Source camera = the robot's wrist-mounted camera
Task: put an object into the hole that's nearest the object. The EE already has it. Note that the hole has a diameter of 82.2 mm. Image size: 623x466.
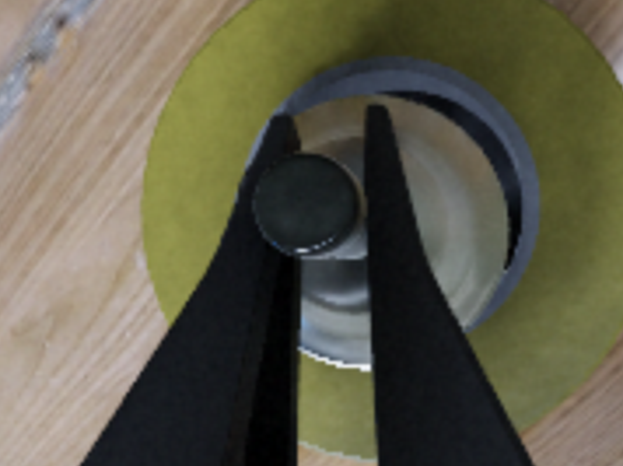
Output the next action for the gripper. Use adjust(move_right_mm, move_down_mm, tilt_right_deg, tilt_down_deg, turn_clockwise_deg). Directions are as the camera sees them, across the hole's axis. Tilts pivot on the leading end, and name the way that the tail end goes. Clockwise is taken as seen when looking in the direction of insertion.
adjust(3.0, -8.6, -5, 0, 0)

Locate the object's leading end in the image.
[368, 231]

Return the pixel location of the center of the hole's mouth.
[386, 204]

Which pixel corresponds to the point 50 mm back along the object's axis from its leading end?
[352, 225]

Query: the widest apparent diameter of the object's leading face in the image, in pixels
276 px

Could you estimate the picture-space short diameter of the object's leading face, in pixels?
270 px

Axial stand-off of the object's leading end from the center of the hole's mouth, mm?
Can't tell exactly from nearly end-on: about 0 to 18 mm. A side view would help.

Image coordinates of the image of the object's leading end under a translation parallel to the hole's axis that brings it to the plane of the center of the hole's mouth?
[376, 232]

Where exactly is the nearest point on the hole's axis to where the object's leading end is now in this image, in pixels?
[379, 201]
